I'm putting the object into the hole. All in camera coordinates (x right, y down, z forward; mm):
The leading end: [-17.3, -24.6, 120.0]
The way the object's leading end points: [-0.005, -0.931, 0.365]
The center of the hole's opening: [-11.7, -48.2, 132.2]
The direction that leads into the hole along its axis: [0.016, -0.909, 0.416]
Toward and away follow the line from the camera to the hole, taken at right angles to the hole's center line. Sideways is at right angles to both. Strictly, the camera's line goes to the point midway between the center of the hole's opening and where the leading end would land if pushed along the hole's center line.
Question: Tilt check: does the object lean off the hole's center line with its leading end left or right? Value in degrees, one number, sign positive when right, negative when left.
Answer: -2
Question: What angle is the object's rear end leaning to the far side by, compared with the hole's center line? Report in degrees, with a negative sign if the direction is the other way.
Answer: +3
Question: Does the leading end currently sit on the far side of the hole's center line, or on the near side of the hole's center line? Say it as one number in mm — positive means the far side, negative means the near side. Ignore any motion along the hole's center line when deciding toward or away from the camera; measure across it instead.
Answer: 0
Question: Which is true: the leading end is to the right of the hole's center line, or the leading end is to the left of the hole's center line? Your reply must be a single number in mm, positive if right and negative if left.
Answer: -5
